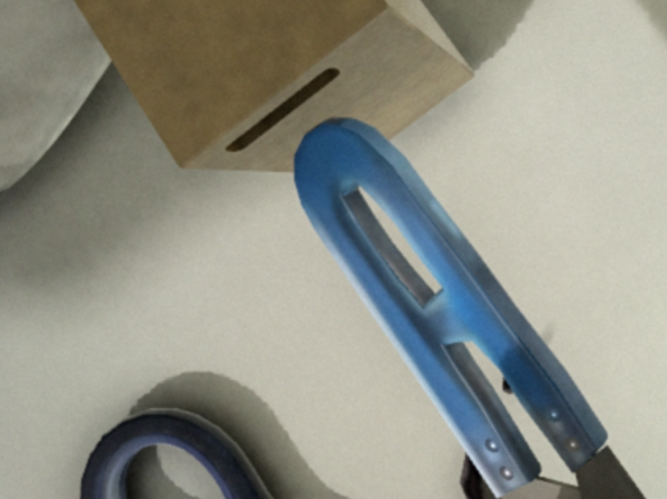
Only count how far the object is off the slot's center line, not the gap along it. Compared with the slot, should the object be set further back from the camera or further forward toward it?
Further back
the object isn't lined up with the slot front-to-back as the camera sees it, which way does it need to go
back, away from the camera
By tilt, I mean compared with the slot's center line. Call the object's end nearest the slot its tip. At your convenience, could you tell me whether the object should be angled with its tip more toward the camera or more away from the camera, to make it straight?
Away
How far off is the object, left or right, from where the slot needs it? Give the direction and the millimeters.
2.6 mm right
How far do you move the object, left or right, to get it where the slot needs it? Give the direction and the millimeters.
2.6 mm left
